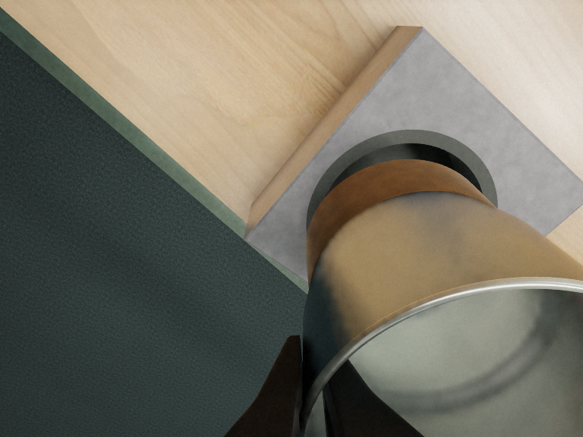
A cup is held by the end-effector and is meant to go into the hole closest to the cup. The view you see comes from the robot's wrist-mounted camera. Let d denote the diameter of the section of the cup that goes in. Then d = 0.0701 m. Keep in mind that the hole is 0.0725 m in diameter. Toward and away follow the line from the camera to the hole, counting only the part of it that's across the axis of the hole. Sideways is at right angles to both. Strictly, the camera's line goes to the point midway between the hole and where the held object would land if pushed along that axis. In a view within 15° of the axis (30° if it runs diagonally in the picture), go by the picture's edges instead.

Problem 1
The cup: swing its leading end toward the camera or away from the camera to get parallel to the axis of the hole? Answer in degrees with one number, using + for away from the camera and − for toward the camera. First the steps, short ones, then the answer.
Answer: If it were straight, the cup would be seen about 32° from end-on
It's seen about 32° from end-on
Its tail end leans 32 - 32 = 0°
=> 0
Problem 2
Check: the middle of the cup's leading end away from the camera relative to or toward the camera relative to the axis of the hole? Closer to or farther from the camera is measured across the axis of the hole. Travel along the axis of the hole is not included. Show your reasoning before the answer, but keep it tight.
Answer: Leading end at (396, 247), hole at (401, 223)
Gap along the axis ≈ 28.6 mm
Pushed straight in, it lands at (382, 215)
Its miss has a component of 15.8 px toward the camera
Scale that way ≈ 2.02 px/mm
Offset = 15.8 / 2.02 = 7.8 mm
=> toward
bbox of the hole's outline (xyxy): [319, 143, 484, 292]
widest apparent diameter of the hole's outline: 169 px
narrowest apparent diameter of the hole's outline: 145 px
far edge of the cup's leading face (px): (430, 311)
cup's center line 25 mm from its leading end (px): (414, 284)
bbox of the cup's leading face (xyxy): [304, 158, 490, 320]
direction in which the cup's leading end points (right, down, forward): [-0.01, -0.43, 0.90]
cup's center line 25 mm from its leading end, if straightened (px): (414, 284)
